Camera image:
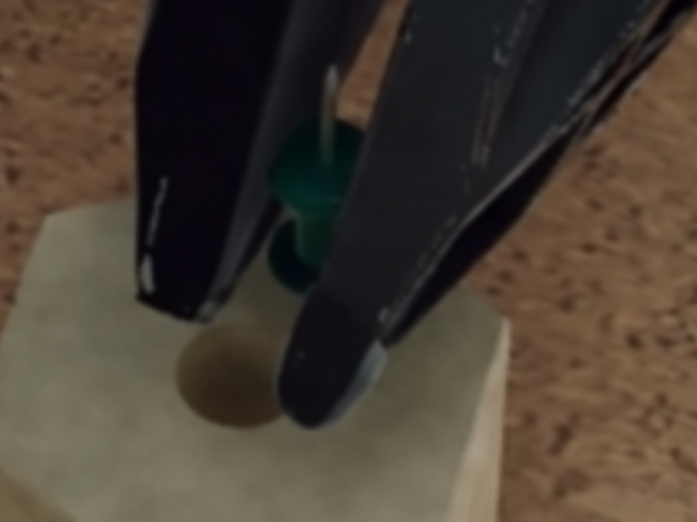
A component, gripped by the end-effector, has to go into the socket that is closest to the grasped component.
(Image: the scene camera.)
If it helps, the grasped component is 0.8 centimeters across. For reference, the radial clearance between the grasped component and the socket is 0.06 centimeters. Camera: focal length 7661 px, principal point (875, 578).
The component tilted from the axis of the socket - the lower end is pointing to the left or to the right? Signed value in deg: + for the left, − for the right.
1
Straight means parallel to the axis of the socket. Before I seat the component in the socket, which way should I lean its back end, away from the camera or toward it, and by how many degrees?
Away from the camera, by 2 degrees.
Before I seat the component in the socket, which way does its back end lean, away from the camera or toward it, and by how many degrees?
Toward the camera, by 2 degrees.
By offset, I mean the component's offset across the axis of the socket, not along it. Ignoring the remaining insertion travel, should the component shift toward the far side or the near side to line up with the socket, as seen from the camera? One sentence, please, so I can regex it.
It should shift toward the near side.
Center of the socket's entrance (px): (240, 374)
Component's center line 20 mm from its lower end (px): (330, 99)
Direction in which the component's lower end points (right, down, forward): [-0.11, 0.52, 0.85]
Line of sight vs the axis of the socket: 35 degrees
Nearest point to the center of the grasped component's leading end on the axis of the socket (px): (241, 307)
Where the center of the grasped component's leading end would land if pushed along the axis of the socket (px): (314, 333)
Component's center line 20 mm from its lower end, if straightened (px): (322, 92)
